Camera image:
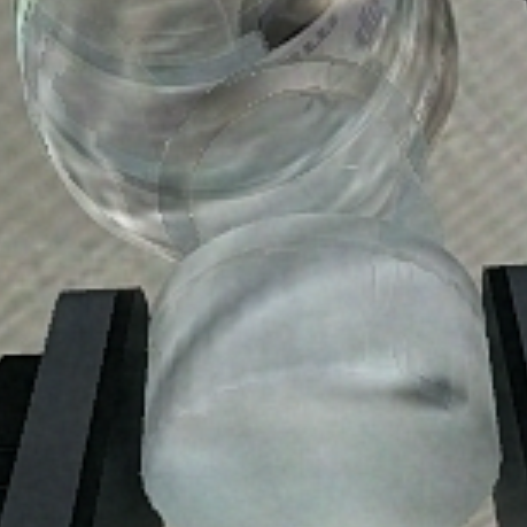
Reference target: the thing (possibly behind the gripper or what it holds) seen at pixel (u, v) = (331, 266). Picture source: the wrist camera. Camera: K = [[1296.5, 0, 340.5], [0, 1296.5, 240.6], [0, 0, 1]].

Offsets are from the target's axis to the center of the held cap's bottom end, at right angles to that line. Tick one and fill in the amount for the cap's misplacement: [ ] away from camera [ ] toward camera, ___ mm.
Toward camera, 7.6 mm
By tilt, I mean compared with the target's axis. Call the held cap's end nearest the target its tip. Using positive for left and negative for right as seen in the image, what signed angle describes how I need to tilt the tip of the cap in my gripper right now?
14.3°
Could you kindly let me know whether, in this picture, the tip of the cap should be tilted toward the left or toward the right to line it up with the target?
The tip should be tilted toward the left.
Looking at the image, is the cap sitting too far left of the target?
Yes
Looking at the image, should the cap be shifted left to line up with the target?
No
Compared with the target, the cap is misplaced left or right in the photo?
Left
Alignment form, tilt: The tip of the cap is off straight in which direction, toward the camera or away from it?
The tip is off straight by 5.5° toward the camera.
